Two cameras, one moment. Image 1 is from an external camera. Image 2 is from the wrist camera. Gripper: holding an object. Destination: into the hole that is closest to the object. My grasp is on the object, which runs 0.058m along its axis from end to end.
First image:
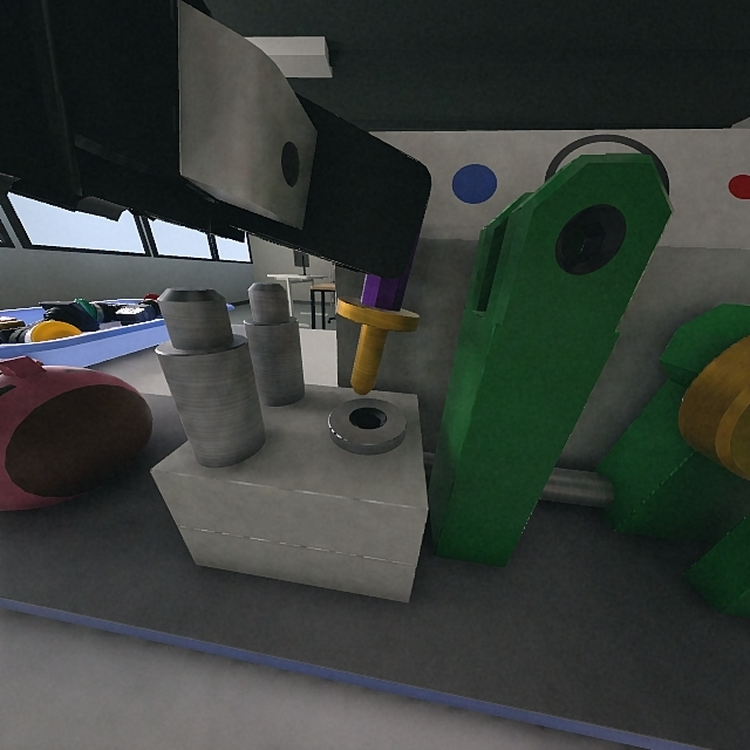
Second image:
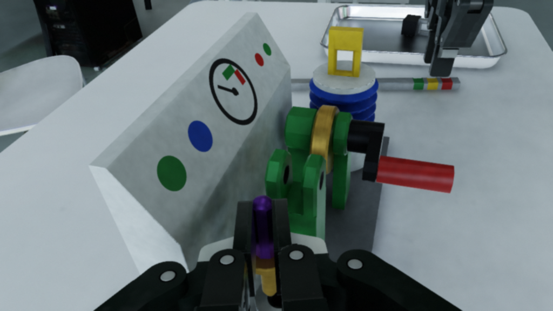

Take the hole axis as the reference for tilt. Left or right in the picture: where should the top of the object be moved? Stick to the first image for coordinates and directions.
Left

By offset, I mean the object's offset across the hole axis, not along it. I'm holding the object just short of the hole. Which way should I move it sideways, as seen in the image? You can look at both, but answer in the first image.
Right.

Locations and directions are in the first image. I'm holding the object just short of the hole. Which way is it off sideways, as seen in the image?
Left.

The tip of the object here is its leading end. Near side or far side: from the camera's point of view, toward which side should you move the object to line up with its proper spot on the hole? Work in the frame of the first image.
Near side

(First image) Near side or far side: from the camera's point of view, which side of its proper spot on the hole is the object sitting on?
Far side
